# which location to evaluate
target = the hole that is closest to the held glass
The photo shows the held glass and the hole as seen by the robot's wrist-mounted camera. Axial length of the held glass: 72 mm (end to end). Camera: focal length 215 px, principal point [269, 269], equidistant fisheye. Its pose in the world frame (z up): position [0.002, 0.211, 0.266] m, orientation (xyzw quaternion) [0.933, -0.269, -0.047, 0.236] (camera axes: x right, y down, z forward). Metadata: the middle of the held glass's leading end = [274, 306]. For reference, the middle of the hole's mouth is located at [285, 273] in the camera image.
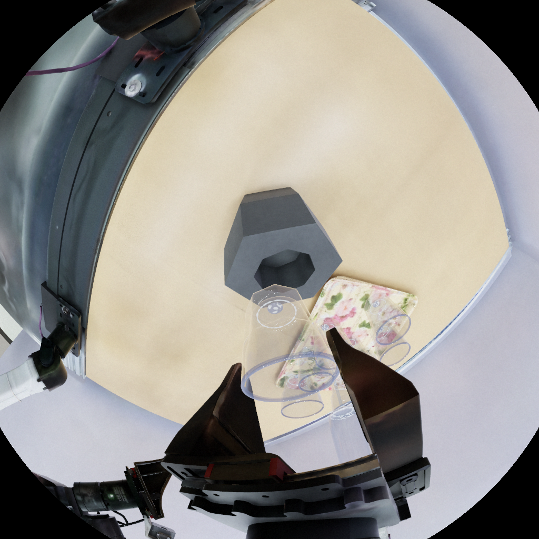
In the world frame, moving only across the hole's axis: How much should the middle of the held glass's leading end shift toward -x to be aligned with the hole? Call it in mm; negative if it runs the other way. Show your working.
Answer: Move to the right ≈ 16.0 mm, along [0.95, -0.32, -0.05]
Move further from the camera ≈ -1.7 mm, along [-0.32, -0.89, -0.33]
x: 16.0 × 0.95 + -1.7 × -0.32 = 15.7 mm
=> -15.7
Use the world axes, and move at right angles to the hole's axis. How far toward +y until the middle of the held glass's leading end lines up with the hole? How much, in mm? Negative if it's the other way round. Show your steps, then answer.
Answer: Move to the right ≈ 16.0 mm, along [0.95, -0.32, -0.05]
Move further from the camera ≈ -1.7 mm, along [-0.32, -0.89, -0.33]
y: 16.0 × -0.32 + -1.7 × -0.89 = -3.6 mm
=> -3.6
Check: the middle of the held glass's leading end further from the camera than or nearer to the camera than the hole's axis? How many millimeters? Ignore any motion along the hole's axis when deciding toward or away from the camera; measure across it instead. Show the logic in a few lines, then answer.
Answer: Leading end at [274, 306], hole at [285, 273]
Gap along the axis ≈ 31.7 mm
Pushed straight in, it lands at [268, 278]
Its miss has a component of 1.2 px further from the camera
Scale that way ≈ 0.71 px/mm
Offset = 1.2 / 0.71 = 1.7 mm
=> further, 1.7 mm
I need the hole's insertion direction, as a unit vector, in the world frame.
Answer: [0.06, 0.33, -0.94]
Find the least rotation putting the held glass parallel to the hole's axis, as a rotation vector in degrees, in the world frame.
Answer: [11, -5, -1]
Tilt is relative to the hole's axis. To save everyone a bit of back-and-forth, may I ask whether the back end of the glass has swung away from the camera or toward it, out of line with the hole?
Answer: Toward
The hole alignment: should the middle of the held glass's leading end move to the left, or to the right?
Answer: right
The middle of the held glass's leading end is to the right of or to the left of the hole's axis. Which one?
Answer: left
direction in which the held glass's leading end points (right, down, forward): [-0.13, -0.55, 0.82]
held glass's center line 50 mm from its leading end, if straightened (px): [286, 361]
